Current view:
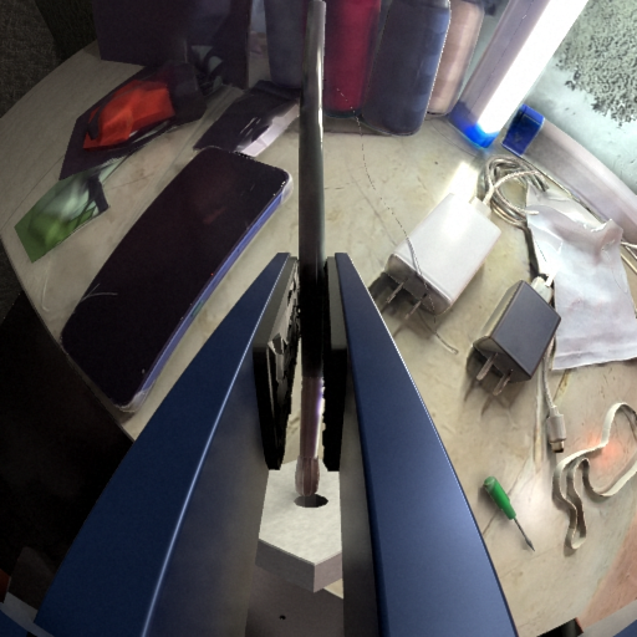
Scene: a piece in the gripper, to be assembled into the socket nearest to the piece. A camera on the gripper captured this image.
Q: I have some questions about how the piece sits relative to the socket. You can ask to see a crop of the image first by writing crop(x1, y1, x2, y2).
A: crop(240, 410, 370, 540)
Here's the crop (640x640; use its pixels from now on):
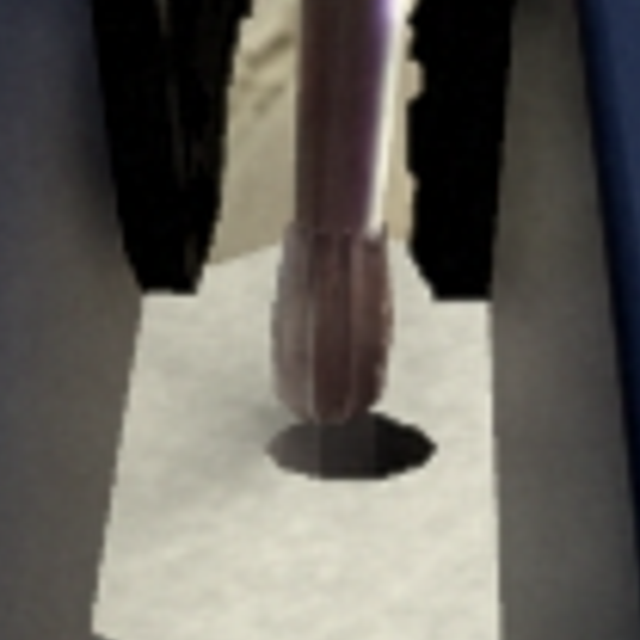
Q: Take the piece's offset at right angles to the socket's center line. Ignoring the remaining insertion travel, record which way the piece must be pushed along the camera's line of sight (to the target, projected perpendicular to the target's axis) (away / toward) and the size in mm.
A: Toward, 2.1 mm
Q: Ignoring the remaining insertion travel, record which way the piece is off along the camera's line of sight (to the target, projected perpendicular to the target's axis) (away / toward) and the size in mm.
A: Away, 2.1 mm
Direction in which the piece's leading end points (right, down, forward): [-0.02, 0.99, 0.15]
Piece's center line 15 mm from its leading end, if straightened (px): (329, 254)
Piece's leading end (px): (329, 415)
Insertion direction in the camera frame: [-0.02, 0.98, 0.21]
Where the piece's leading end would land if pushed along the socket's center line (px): (329, 425)
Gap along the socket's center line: 1.0 mm
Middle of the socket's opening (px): (351, 445)
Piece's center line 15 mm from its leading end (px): (330, 246)
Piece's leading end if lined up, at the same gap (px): (351, 436)
